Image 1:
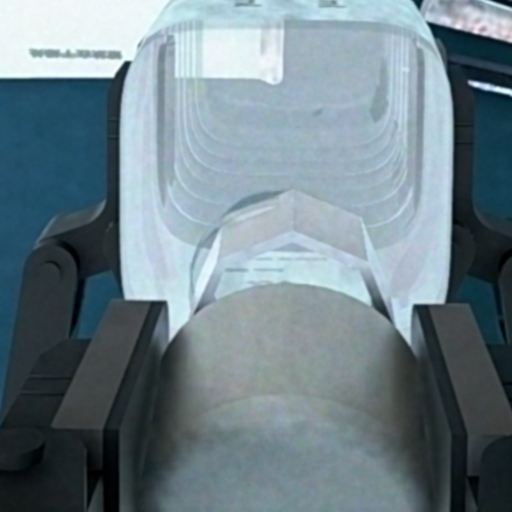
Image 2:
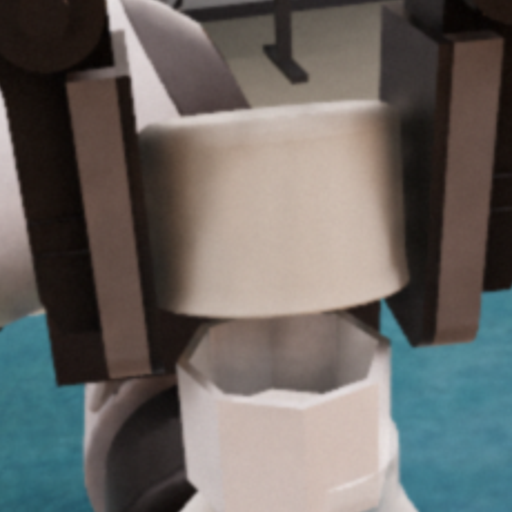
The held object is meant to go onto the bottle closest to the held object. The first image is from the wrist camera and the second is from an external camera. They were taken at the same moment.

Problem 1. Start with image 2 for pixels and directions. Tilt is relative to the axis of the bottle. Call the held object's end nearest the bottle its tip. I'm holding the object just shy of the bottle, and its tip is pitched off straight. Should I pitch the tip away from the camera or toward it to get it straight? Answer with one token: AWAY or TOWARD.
AWAY
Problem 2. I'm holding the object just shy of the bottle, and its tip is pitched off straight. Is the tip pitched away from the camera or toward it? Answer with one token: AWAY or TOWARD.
TOWARD
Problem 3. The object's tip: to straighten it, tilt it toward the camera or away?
Away, by 13°.
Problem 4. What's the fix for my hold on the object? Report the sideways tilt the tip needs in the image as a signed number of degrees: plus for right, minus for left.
-2°
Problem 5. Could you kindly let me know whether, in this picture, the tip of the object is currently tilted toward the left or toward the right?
The tip is tilted toward the right.
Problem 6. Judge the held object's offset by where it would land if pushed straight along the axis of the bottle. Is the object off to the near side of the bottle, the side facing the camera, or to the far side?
far
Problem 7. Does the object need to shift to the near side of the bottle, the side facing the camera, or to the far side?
near
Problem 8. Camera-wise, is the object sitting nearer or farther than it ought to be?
farther
